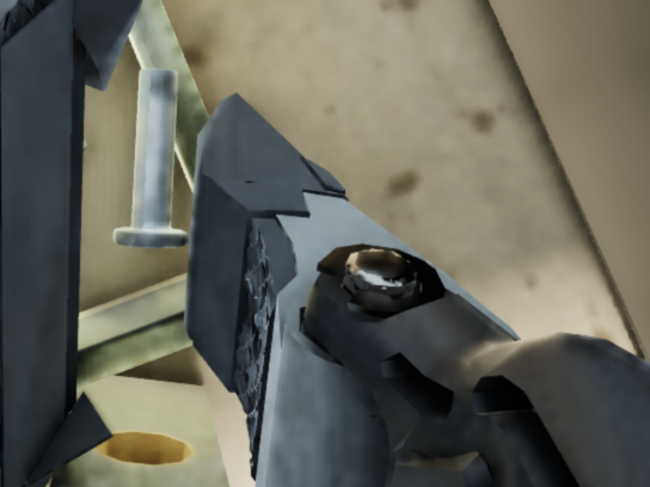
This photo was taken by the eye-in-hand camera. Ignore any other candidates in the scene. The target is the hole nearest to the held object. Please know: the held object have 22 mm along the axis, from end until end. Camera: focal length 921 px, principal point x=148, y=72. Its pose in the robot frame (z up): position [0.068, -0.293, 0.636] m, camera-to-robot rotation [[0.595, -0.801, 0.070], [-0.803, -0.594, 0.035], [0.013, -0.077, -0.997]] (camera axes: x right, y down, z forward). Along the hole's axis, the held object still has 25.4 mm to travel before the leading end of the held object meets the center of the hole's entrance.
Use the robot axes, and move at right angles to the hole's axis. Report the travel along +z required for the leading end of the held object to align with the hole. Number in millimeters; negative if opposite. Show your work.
Move right ≈ 2.0 mm, along [0.50, -0.87, 0.04]
Move farther from the camera ≈ 0.7 mm, along [0.02, -0.03, -1.00]
z: 2.0 × 0.04 + 0.7 × -1.0 = -0.6 mm
Final answer: -0.6
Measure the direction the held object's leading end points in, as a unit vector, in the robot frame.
[-0.83, -0.55, -0.01]
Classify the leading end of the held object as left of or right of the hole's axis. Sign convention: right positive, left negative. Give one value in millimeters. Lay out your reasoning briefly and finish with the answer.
Leading end at x=150, y=244, hole at x=143, y=447
Gap along the axis ≈ 25.4 mm
Pushed straight in, it lands at x=126, y=447
Its miss has a component of 16.2 px left
Scale that way ≈ 7.94 px/mm
Offset = 16.2 / 7.94 = 2.0 mm
Final answer: -2.0
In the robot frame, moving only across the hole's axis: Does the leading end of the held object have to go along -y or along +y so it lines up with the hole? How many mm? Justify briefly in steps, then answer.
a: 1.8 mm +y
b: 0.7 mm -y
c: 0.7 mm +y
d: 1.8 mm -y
Move right ≈ 2.0 mm, along [0.50, -0.87, 0.04]
Move farther from the camera ≈ 0.7 mm, along [0.02, -0.03, -1.00]
y: 2.0 × -0.87 + 0.7 × -0.03 = -1.8 mm
Final answer: d
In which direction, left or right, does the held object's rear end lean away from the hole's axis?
left
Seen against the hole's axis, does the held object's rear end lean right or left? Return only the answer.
left
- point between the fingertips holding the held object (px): x=153, y=155
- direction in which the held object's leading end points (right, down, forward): [-0.05, 1.00, -0.07]
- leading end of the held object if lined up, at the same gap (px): x=166, y=245
